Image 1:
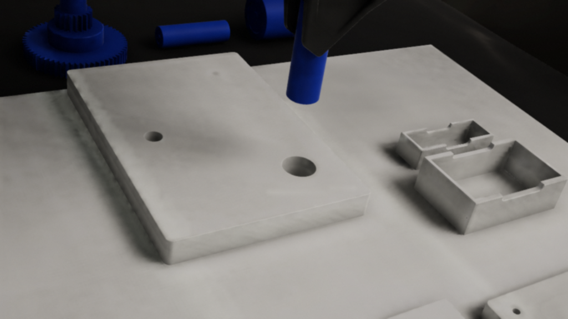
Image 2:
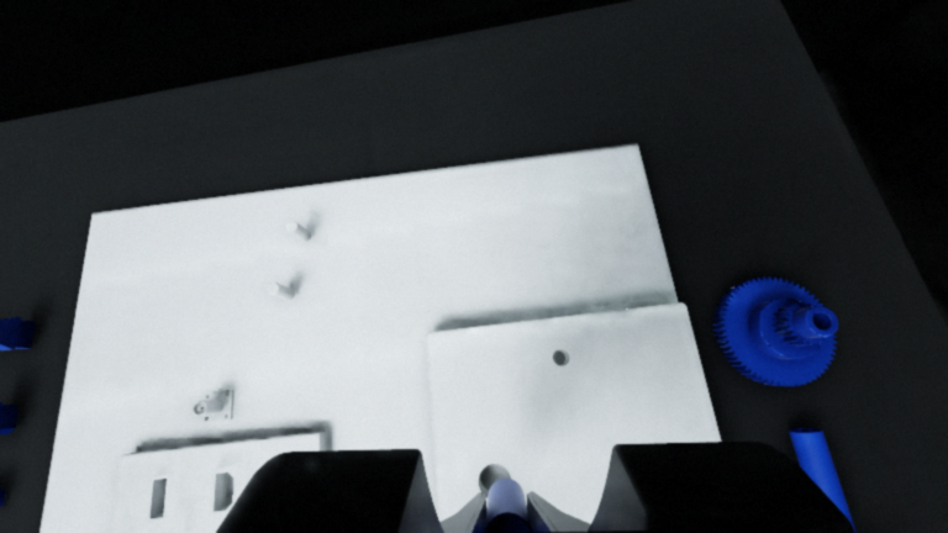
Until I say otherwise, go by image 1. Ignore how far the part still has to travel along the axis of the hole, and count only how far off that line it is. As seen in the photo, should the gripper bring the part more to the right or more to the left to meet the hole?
It should bring it more to the right.

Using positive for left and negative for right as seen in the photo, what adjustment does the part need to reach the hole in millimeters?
-4.8 mm

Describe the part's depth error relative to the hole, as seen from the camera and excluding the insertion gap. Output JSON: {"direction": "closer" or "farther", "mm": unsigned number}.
{"direction": "farther", "mm": 3.1}

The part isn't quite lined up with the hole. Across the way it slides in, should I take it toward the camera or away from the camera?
toward
